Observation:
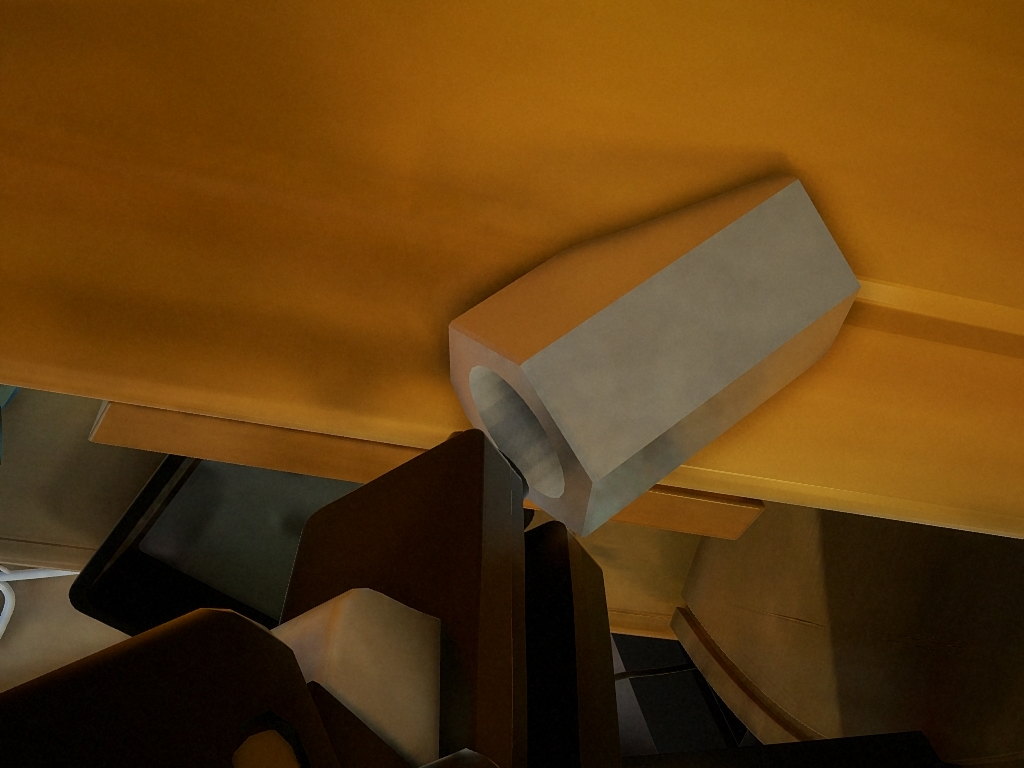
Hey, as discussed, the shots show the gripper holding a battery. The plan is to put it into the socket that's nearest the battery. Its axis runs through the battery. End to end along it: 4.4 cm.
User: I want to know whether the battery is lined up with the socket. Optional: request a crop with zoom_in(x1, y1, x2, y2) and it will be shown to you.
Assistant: zoom_in(360, 350, 620, 610)
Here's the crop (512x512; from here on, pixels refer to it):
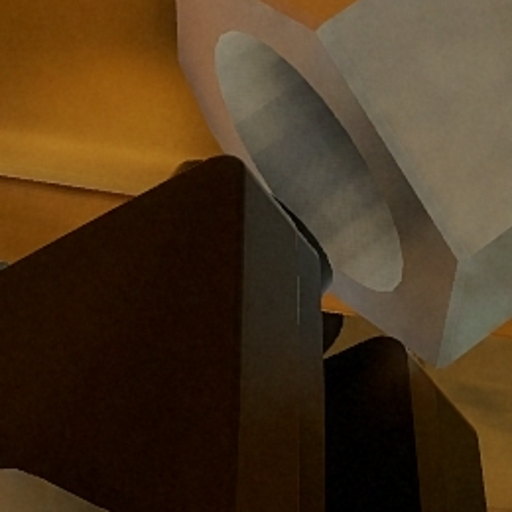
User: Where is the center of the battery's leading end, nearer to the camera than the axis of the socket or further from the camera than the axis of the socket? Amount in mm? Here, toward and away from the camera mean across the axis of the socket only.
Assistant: further, 1.3 mm
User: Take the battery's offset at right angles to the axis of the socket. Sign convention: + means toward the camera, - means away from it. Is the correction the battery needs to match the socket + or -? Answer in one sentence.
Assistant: The correction is +.
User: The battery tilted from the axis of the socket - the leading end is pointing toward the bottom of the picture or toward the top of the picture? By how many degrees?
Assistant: up, 17°
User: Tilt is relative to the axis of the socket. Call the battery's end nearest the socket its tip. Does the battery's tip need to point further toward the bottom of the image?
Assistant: Yes
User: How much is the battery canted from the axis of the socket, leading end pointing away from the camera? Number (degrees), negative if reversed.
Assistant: 7
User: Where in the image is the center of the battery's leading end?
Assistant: x=256, y=223
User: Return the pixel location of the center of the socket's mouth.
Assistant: x=306, y=163
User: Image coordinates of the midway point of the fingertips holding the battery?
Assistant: x=186, y=367
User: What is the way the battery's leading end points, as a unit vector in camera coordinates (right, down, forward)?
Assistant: [0.55, -0.71, 0.44]
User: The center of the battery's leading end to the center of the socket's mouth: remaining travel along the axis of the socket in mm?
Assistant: 3.8 mm
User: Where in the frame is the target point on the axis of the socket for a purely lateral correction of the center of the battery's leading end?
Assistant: x=250, y=201
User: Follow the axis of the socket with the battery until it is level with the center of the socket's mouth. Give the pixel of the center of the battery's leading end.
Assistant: x=311, y=184
